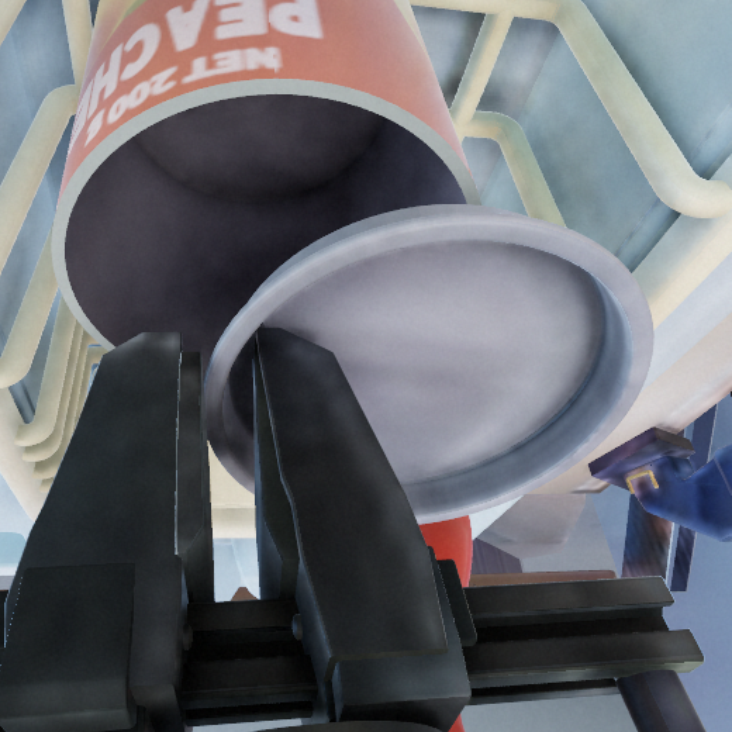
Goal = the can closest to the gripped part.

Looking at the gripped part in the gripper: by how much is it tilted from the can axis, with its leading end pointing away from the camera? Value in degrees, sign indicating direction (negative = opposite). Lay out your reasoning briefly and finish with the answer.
If it were straight, the gripped part would be seen about 57° from end-on
It's seen about 47° from end-on
Its tail end leans 57 - 47 = 10° closer to the camera, so its leading end points farther from the camera
=> 10

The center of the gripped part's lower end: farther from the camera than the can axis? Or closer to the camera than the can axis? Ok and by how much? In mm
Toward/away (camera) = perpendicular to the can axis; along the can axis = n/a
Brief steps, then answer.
Leading end at (410, 373), can at (271, 282)
Gap along the axis ≈ 10.8 mm
Pushed straight in, it lands at (399, 320)
Its miss has a component of 58.4 px farther from the camera
Scale that way ≈ 4.14 px/mm
Offset = 58.4 / 4.14 = 14.1 mm
=> 14.1 mm farther

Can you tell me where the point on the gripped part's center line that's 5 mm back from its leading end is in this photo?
(416, 396)

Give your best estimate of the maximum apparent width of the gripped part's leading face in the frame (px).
389

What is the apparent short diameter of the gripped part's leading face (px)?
265

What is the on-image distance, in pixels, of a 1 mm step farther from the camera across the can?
4.7

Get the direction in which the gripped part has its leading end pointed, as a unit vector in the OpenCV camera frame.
[-0.05, -0.76, 0.65]

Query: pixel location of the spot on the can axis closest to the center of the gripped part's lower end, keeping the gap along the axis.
(275, 338)

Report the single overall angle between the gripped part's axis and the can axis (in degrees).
10
